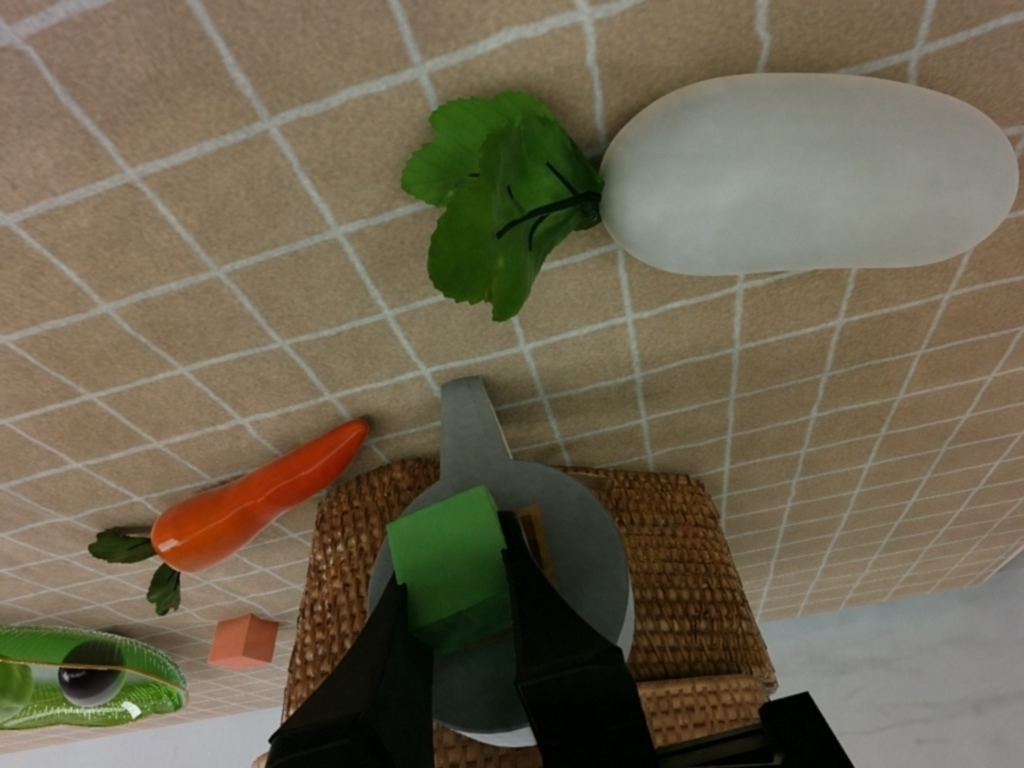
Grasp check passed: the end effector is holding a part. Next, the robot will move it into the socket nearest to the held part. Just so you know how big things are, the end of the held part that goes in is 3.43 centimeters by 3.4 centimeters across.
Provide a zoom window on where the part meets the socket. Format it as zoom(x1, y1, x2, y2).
zoom(350, 468, 650, 768)
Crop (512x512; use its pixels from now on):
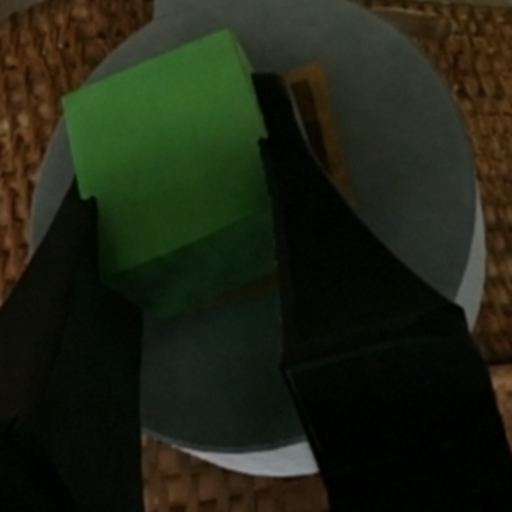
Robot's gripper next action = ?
Roll the part 8° clockwise, as seen from its tail end. Shift the part 0.47 cm to the right and 0.41 cm toward the top of the picture. Then guide it straight in.
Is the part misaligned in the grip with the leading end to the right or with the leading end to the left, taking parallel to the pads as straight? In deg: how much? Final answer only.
0°
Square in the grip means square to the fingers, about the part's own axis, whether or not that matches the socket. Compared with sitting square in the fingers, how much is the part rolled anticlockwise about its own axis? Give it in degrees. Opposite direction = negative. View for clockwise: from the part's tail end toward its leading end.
8
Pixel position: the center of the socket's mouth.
(243,181)
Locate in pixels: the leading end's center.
(219,201)
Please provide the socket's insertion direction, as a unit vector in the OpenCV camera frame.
[0.22, 0.62, 0.75]
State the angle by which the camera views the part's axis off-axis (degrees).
23
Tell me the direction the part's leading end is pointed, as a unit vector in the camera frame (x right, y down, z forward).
[0.21, 0.60, 0.78]
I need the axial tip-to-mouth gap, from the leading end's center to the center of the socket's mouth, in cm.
0.10
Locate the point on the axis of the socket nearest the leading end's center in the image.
(241,179)
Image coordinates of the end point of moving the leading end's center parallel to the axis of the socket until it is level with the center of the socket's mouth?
(220,203)
